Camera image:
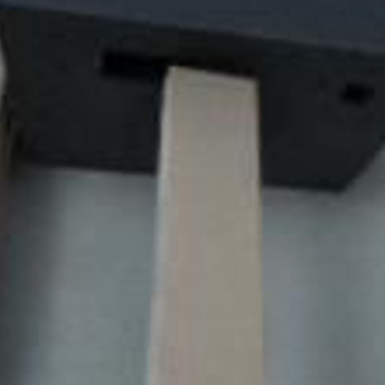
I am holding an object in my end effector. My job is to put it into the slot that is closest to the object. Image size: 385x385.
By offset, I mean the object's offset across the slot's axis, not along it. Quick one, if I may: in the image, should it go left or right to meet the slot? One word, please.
left

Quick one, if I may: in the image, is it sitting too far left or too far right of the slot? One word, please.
right

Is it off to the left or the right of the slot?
right
